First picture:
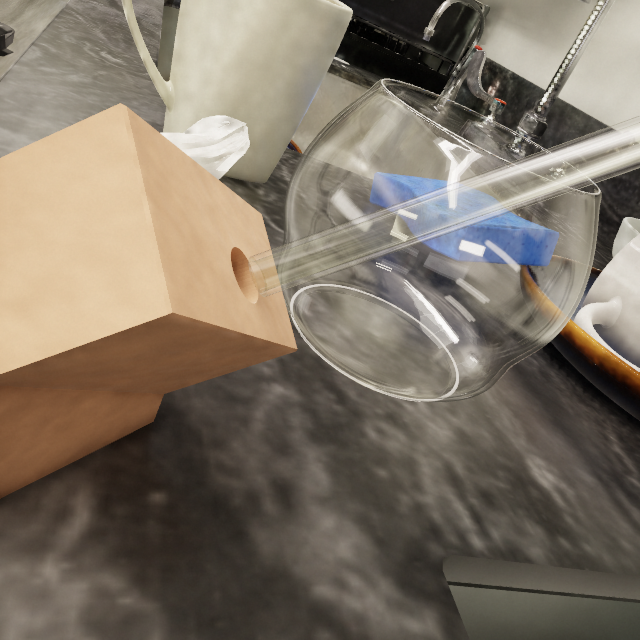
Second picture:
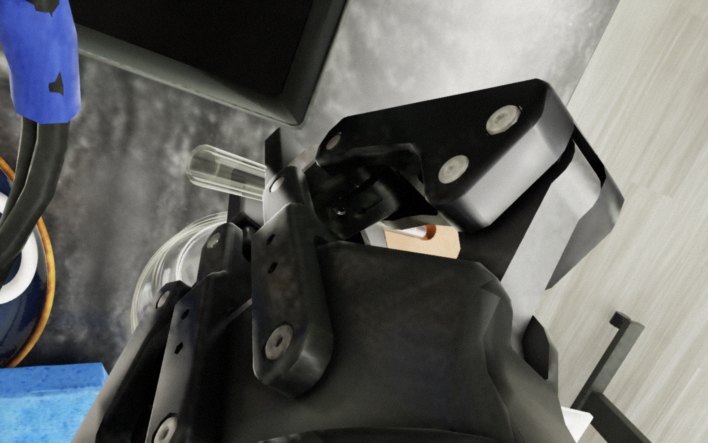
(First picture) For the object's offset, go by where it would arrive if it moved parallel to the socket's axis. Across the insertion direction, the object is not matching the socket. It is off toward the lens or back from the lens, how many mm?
Back from the lens, 3 mm.
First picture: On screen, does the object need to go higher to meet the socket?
Yes
